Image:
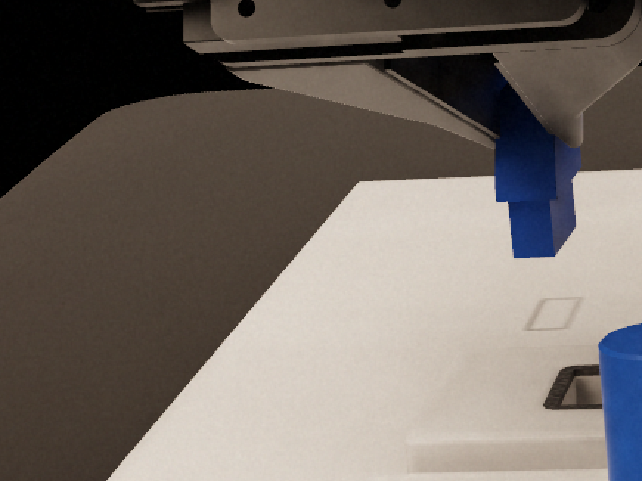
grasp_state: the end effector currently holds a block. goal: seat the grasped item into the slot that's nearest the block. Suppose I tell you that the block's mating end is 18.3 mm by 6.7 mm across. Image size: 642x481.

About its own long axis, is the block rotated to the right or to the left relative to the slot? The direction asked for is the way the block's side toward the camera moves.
left
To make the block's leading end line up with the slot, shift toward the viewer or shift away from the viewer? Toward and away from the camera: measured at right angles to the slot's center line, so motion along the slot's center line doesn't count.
toward
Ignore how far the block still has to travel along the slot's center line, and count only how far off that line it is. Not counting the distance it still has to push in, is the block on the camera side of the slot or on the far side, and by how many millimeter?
On the far side, 8.4 mm.
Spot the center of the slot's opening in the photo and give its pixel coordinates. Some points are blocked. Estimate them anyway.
(588,386)
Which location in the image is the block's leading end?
(545,242)
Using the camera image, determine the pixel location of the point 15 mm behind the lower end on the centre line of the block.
(536,150)
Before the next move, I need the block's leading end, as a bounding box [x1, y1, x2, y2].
[513, 226, 576, 258]
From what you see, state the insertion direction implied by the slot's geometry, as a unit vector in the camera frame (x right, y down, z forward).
[0.10, 0.96, 0.25]
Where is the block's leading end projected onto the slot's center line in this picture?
(578,252)
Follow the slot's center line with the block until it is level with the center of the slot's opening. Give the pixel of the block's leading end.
(555,373)
